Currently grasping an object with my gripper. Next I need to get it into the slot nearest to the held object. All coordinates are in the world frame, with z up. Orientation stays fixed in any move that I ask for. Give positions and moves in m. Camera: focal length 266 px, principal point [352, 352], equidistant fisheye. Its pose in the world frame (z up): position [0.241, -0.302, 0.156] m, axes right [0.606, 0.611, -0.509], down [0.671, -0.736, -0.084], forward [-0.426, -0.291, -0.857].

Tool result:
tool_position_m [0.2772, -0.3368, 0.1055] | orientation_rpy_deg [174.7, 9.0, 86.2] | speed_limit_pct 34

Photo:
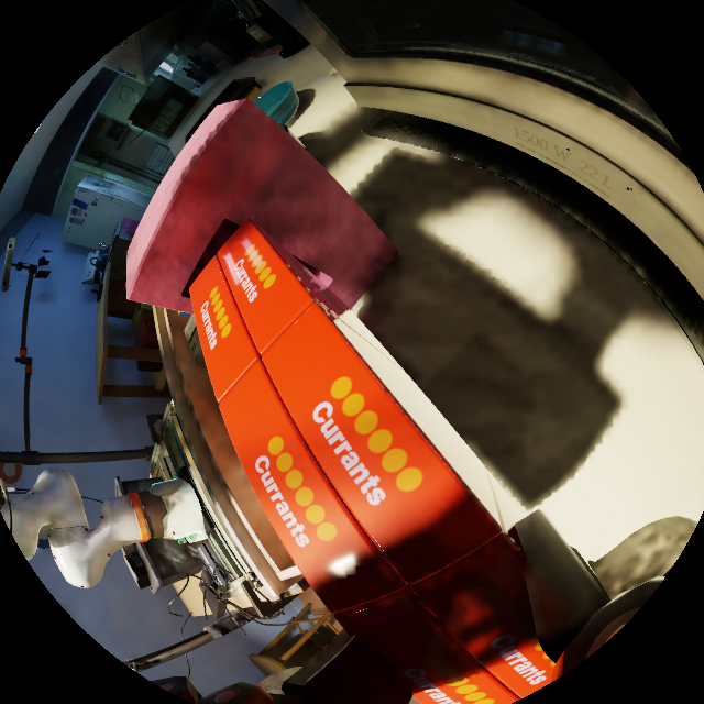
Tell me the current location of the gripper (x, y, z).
[0.2772, -0.3368, 0.1055]
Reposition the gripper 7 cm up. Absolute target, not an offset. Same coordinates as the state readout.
[0.2772, -0.3368, 0.1755]
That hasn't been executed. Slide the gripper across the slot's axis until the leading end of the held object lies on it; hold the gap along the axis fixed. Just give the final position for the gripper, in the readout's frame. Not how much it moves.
[0.2772, -0.3377, 0.1054]
